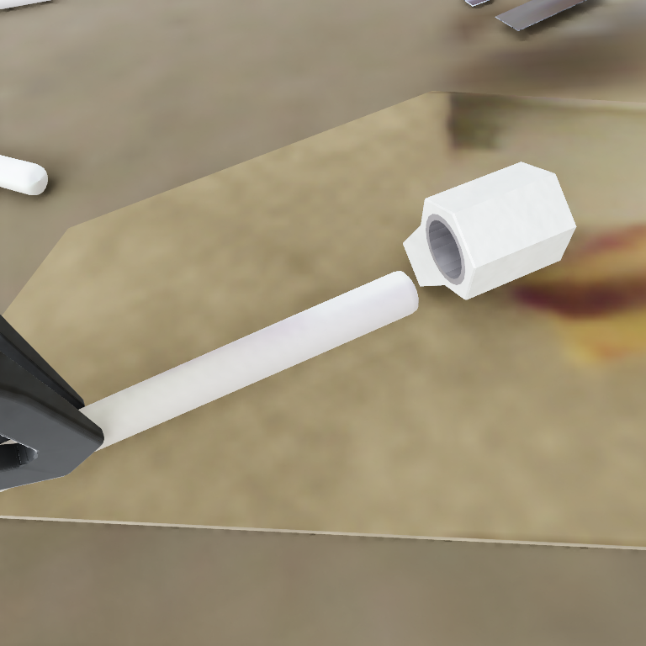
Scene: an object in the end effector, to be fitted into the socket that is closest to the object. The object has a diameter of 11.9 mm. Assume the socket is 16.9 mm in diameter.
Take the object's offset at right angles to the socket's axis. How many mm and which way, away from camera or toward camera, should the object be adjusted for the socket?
4.4 mm away from the camera.
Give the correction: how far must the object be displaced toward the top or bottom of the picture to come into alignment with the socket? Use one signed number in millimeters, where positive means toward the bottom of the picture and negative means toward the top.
-6.3 mm
